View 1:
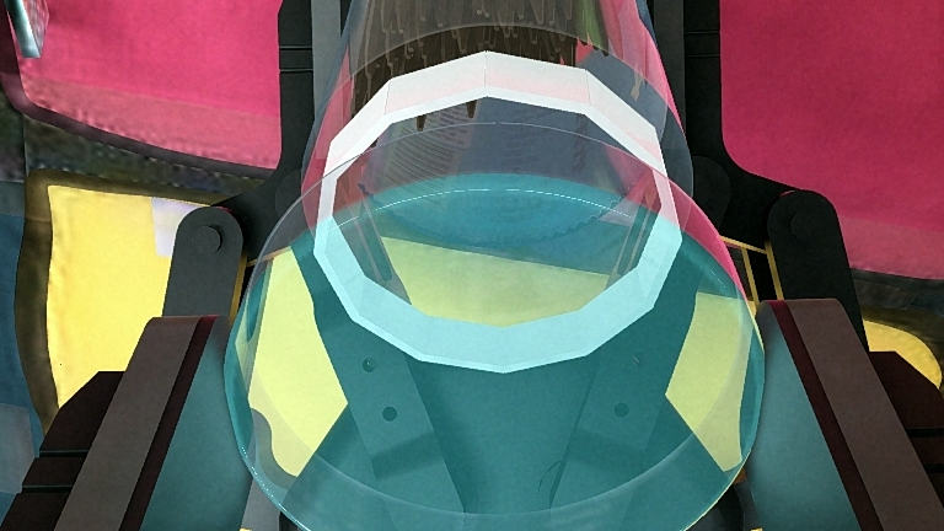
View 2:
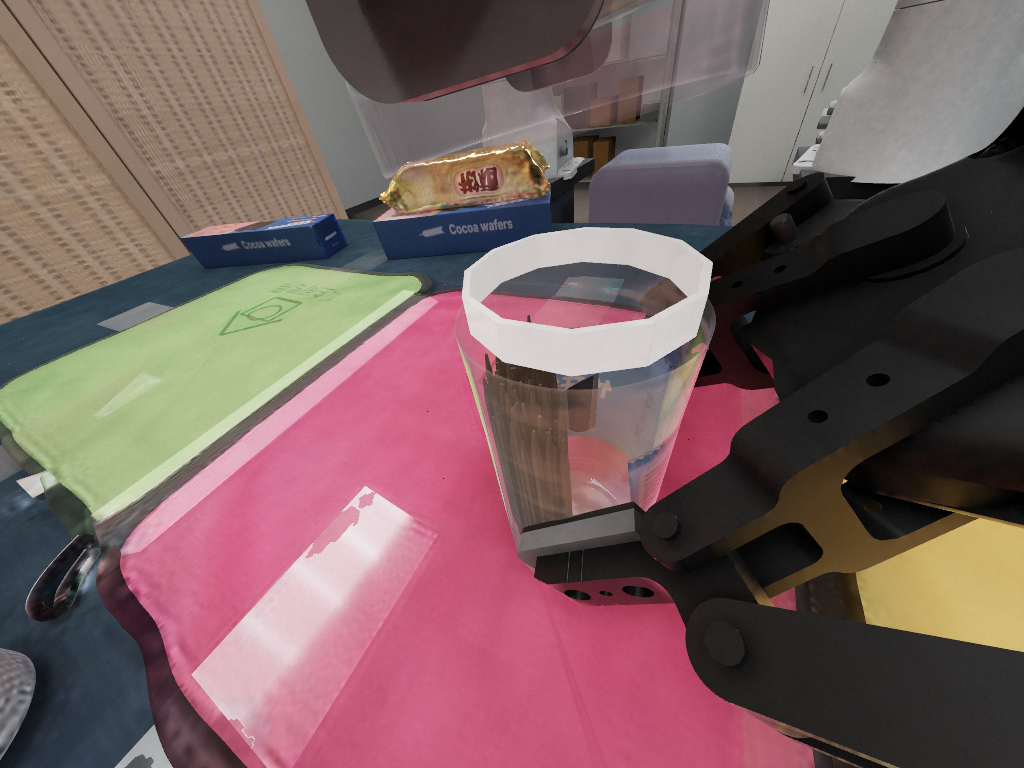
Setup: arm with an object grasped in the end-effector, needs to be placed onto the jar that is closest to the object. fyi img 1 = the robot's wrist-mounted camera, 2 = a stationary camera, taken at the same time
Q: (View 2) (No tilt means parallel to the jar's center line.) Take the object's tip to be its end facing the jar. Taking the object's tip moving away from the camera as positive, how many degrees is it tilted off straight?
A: -2°
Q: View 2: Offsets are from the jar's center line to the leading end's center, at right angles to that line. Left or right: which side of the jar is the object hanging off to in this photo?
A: left
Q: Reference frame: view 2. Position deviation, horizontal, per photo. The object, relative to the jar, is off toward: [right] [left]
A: Left
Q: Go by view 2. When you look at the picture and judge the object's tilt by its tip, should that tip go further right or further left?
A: The tip should go further left.
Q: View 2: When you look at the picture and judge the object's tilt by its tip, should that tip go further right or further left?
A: The tip should go further left.
